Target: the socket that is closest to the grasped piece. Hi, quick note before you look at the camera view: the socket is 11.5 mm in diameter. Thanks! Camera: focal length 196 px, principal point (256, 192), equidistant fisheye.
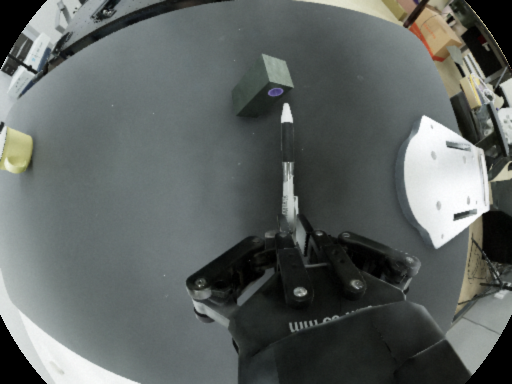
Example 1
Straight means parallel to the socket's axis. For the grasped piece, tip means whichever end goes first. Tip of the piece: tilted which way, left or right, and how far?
11° to the right
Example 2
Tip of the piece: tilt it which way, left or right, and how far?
11° to the left
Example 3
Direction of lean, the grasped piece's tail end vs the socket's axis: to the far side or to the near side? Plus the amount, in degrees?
Far side, 6°
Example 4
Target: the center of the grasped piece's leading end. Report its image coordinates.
(286, 103)
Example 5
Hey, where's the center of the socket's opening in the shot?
(275, 92)
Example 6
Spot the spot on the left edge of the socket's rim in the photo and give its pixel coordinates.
(269, 93)
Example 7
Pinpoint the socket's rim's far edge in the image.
(276, 95)
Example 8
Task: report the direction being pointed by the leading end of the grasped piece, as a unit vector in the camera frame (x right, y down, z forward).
[-0.01, -1.00, -0.09]
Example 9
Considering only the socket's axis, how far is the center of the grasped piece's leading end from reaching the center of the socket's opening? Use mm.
14.4 mm
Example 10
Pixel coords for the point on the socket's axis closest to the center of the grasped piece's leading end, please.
(279, 105)
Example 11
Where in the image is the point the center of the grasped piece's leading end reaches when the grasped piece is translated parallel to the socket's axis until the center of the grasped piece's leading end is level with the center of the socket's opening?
(282, 90)
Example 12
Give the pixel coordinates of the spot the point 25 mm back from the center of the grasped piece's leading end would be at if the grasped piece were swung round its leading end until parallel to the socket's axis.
(292, 128)
